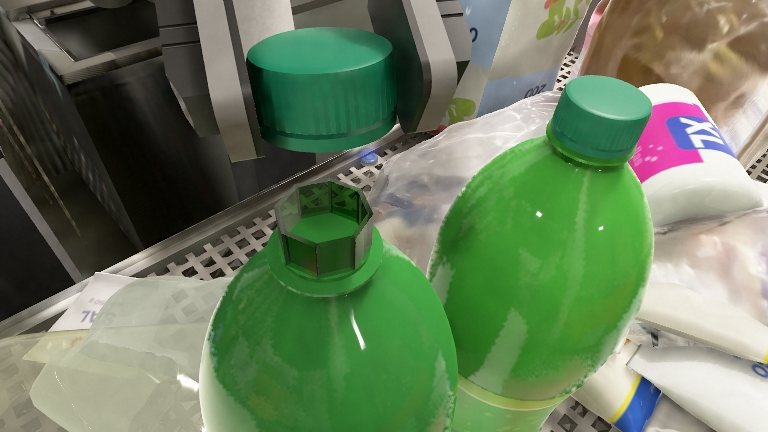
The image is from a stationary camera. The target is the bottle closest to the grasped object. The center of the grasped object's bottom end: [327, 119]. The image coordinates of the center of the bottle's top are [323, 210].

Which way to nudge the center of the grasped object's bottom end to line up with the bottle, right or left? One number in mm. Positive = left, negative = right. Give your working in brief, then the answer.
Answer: Lower end at [327, 119], bottle at [323, 210]
Gap along the axis ≈ 26.6 mm
Pushed straight on, it lands at [330, 203]
Its miss has a component of 7.1 px right
Scale that way ≈ 3.81 px/mm
Offset = 7.1 / 3.81 = 1.9 mm
=> 1.9

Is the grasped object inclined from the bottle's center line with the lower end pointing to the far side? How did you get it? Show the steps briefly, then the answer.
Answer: If it were straight, the grasped object would be seen about 56° from end-on
It's seen about 65° from end-on
Its upper end leans 65 - 56 = 9° to the far side, so its lower end points to the near side
=> No

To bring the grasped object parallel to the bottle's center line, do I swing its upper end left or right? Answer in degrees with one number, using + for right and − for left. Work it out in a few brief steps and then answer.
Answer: Lower end at [327, 119]
10 mm back along its center line: [323, 75]
If it were straight, that would be at [325, 79]
The difference has a component of 2.4 px left
At about 4.74 px/mm, that's 2.4 / 4.74 = 0.5 mm
Its upper end leans asin(0.5 / 10) = 3° that way, so its lower end points right
=> 3

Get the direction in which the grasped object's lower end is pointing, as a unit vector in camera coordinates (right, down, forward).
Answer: [0.02, 0.80, 0.60]

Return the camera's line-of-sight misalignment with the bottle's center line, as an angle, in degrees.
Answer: 45°

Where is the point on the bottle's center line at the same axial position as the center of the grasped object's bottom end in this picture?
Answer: [319, 125]

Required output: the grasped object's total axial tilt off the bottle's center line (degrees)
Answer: 10°
